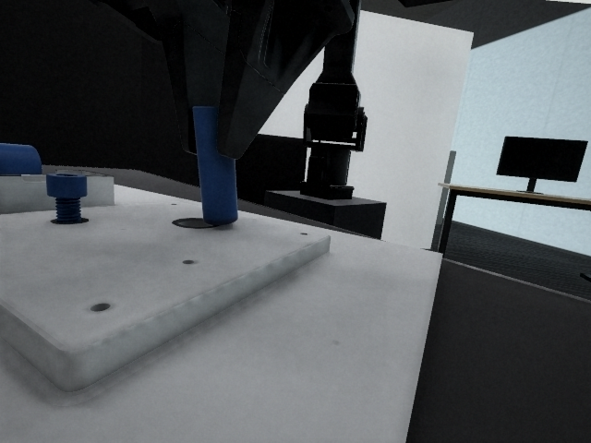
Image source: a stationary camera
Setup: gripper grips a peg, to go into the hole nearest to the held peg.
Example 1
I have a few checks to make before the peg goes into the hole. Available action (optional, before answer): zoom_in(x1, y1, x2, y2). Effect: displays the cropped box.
zoom_in(120, 50, 310, 240)
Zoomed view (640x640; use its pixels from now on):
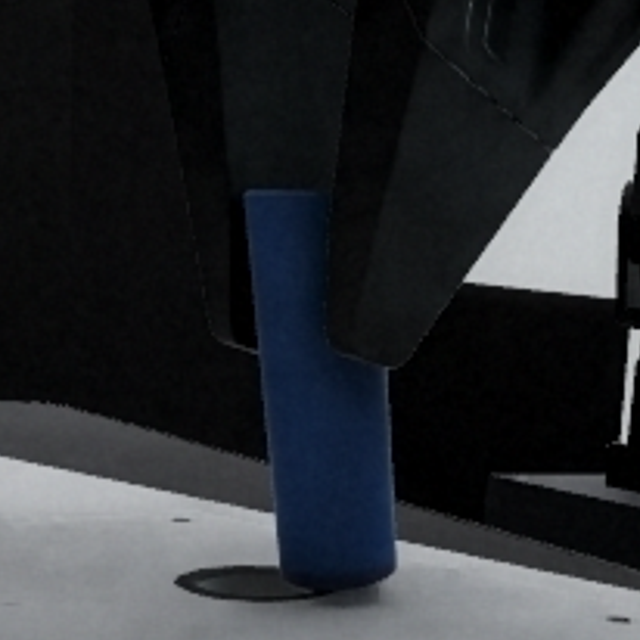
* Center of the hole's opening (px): [259, 581]
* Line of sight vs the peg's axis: 71°

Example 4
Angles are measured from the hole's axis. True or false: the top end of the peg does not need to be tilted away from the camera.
False

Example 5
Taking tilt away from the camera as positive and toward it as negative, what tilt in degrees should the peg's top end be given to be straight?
+7°

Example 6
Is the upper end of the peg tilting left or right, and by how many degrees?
Left, 7 degrees

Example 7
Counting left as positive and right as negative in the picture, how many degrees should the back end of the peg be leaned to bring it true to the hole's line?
-7°
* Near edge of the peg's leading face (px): [342, 591]
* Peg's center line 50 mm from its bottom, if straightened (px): [358, 200]
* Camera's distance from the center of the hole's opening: 14.5 cm
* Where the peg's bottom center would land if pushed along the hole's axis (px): [339, 587]
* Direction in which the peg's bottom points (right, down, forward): [-0.02, 0.94, 0.35]

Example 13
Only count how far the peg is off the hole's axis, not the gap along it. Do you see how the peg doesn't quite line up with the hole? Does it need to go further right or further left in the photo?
It needs to go further left.

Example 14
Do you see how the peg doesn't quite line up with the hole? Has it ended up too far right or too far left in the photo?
It's ended up too far right.
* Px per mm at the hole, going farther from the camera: 1.6
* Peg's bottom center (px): [339, 571]
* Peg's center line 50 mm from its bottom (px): [310, 192]
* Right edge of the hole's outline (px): [323, 584]
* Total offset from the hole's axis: 1.09 cm
